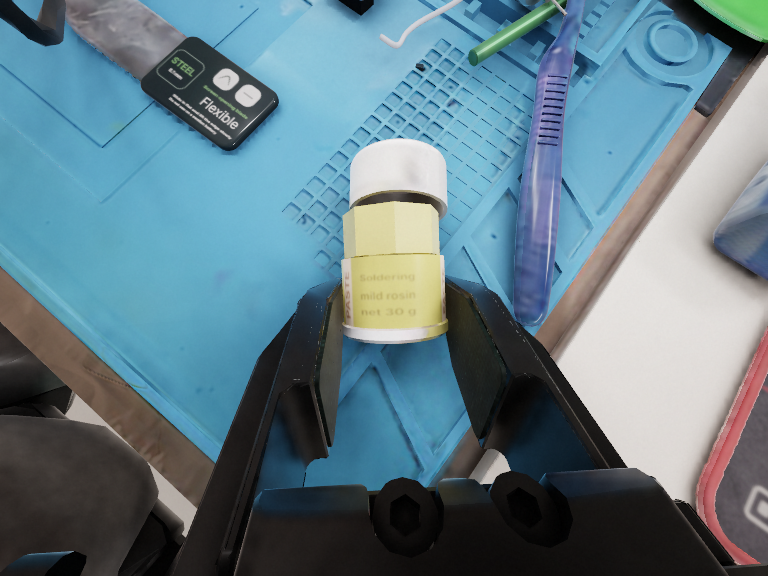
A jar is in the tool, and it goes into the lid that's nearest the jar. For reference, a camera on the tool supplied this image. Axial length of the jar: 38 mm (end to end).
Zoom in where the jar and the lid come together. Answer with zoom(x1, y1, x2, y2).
zoom(200, 80, 520, 400)
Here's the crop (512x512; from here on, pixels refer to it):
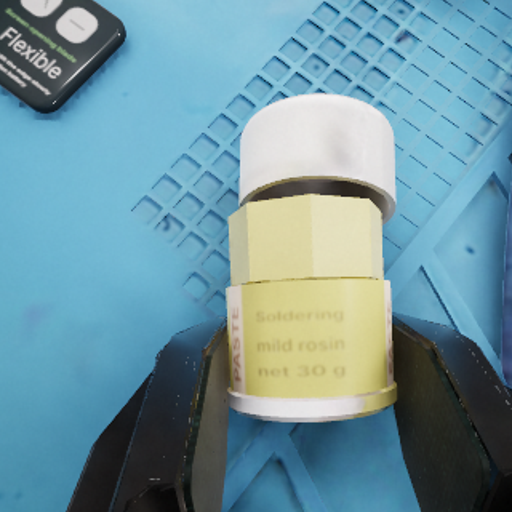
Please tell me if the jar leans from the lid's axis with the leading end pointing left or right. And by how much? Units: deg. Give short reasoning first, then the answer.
Leading end at (305, 214)
30 mm back along its center line: (310, 363)
If it were straight, that would be at (304, 363)
The difference has a component of 5.9 px right
At about 5.08 px/mm, that's 5.9 / 5.08 = 1.2 mm
Its back end leans asin(1.2 / 30) = 2° that way, so its leading end points left
Final answer: left, 2°
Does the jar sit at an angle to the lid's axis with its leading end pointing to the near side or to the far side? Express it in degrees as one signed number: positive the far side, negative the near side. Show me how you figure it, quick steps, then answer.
If it were straight, the jar would be seen about 67° from end-on
It's seen about 78° from end-on
Its back end leans 78 - 67 = 11° to the far side, so its leading end points to the near side
Final answer: -11
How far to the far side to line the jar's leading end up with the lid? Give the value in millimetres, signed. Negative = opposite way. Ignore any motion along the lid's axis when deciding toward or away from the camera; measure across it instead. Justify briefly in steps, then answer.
Leading end at (305, 214), lid at (316, 213)
Gap along the axis ≈ 4.4 mm
Pushed straight in, it lands at (305, 193)
Its miss has a component of 19.9 px to the near side
Scale that way ≈ 2.03 px/mm
Offset = 19.9 / 2.03 = 9.8 mm
Final answer: 9.8
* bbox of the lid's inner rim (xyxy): [245, 178, 389, 238]
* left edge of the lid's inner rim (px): (245, 214)
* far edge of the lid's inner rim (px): (315, 239)
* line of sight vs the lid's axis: 67°
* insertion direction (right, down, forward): [0.01, -0.99, 0.15]
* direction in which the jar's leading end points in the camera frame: [-0.04, -1.00, -0.04]
